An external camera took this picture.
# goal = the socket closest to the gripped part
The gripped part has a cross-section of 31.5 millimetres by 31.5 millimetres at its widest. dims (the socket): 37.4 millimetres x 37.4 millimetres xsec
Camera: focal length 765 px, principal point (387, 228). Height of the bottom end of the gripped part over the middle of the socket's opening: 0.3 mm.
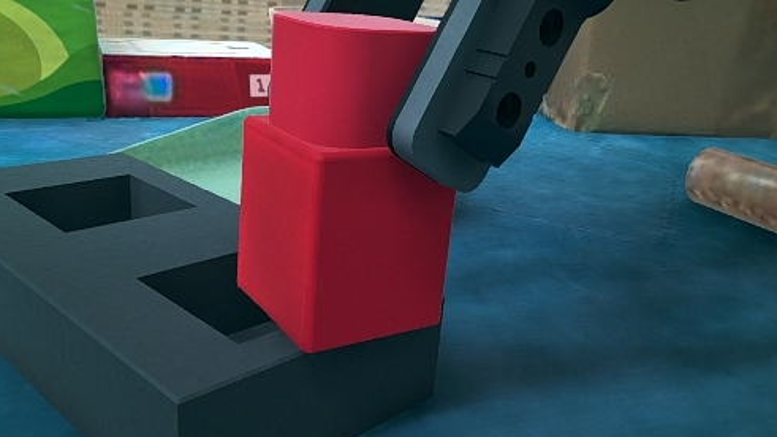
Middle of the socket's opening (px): (258, 286)
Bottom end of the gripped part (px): (336, 305)
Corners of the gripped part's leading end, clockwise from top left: (236, 287), (361, 267), (442, 323), (305, 354)
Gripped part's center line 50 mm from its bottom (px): (355, 63)
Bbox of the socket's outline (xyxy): [135, 242, 379, 344]
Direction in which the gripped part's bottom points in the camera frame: [-0.09, 0.94, 0.33]
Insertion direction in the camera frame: [-0.08, 0.94, 0.34]
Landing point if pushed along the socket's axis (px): (336, 306)
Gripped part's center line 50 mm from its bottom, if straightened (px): (352, 63)

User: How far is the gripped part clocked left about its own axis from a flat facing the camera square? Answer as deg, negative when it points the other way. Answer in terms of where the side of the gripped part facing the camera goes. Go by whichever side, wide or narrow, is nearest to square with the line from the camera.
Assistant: -32.0

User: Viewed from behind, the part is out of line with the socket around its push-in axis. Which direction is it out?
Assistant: Clockwise

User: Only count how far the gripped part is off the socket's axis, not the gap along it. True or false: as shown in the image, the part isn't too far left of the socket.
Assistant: True

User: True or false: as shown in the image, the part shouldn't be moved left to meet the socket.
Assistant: False

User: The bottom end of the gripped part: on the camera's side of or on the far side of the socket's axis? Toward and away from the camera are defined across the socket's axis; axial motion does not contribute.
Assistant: Camera's side

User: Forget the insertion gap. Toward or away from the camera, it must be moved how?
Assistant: Away from the camera

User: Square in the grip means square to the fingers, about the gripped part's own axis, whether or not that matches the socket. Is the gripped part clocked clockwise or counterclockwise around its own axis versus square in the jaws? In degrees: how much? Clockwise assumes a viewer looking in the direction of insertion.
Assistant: Clockwise, 7.5°

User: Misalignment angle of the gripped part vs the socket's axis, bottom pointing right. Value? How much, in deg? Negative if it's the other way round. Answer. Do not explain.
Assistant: -0.7
